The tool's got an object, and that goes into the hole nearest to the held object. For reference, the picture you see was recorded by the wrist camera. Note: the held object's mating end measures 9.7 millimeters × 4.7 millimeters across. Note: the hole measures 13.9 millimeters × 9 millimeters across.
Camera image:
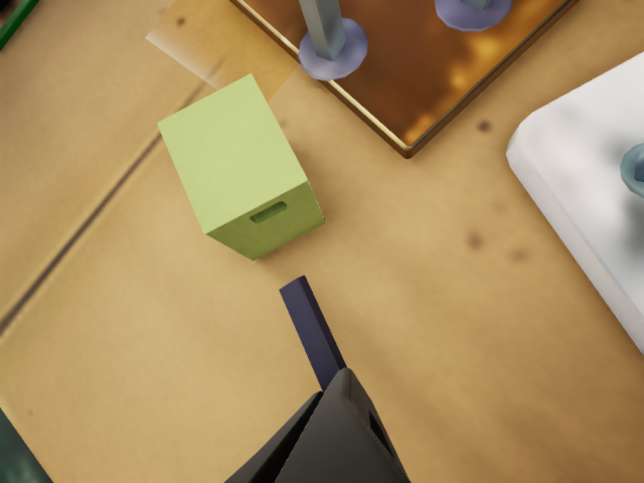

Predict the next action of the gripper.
Turn the object 29° clockwise, as seen from its tail end. Move the object 3.5 mm right and 2.8 mm to the far side. Then push it straight in.

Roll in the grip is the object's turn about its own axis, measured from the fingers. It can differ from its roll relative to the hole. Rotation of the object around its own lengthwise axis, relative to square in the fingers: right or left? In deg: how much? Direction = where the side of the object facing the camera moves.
Left, 19°
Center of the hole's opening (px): (269, 212)
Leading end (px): (291, 281)
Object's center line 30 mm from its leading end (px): (331, 369)
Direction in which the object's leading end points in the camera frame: [-0.43, -0.86, 0.28]
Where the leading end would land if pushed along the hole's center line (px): (258, 213)
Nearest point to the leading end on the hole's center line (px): (301, 278)
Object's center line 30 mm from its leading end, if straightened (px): (332, 368)
